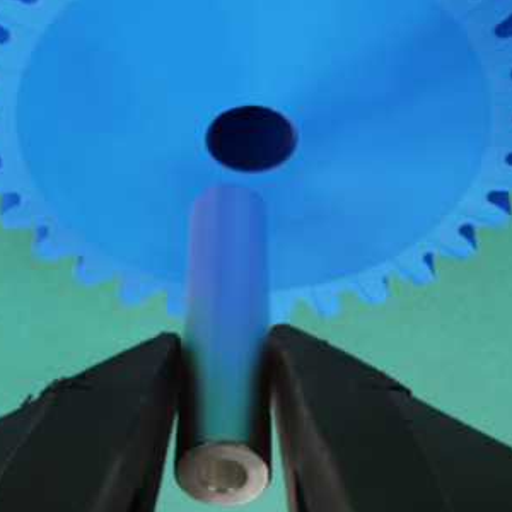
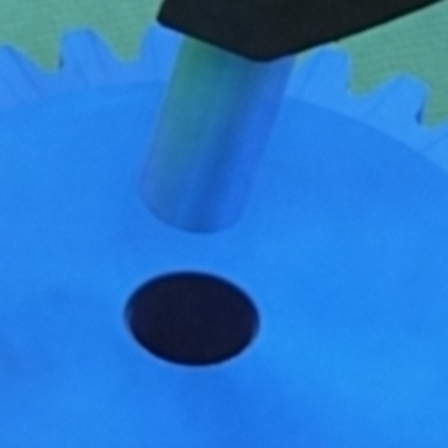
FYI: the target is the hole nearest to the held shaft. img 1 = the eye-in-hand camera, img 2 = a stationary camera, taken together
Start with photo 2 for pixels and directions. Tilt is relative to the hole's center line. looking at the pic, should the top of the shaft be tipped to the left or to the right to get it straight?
left
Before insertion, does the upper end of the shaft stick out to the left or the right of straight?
right
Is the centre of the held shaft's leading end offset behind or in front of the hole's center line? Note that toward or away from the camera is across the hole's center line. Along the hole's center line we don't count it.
behind
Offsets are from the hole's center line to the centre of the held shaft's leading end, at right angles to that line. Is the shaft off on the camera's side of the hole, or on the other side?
the other side
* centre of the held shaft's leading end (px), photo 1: (229, 212)
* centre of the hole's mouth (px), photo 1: (251, 140)
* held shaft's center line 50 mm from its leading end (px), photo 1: (223, 455)
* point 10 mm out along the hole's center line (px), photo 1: (251, 183)
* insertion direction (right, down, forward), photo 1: [0.03, -0.75, 0.66]
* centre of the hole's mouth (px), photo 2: (192, 317)
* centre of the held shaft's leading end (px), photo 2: (191, 195)
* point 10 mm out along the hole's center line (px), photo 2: (198, 251)
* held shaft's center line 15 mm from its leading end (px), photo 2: (223, 96)
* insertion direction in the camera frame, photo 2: [-0.07, 0.70, 0.71]
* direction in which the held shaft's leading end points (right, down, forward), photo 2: [-0.22, 0.67, 0.71]
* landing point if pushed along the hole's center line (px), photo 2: (181, 294)
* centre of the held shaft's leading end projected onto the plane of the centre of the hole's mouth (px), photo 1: (230, 147)
